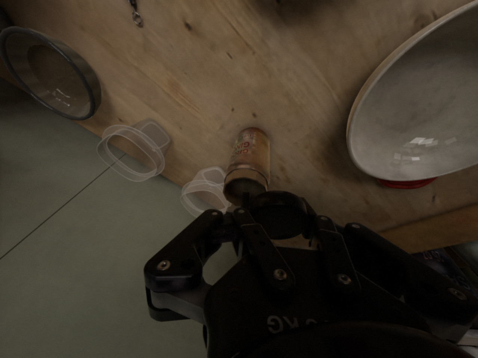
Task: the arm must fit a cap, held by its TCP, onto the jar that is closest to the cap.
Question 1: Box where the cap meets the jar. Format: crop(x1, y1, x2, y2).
crop(180, 110, 390, 320)
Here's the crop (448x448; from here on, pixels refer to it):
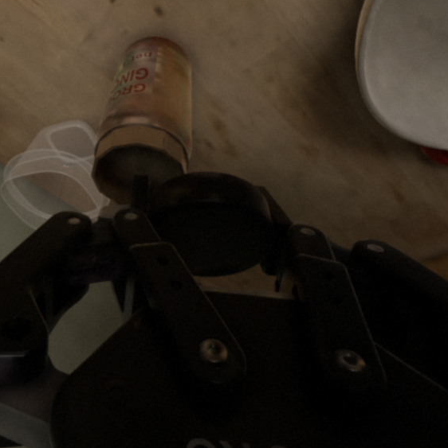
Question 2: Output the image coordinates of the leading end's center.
(205, 212)
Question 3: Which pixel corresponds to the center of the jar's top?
(138, 178)
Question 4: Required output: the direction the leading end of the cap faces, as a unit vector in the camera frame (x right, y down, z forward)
[0.11, -0.66, 0.75]
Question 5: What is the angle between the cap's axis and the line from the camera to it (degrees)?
52 degrees
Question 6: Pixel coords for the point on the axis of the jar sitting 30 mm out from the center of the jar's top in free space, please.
(131, 236)
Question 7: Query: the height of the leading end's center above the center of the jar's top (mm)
15.9 mm
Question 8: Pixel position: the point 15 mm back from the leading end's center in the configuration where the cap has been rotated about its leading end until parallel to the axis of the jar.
(206, 245)
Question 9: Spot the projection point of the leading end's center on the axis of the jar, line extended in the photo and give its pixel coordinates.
(134, 206)
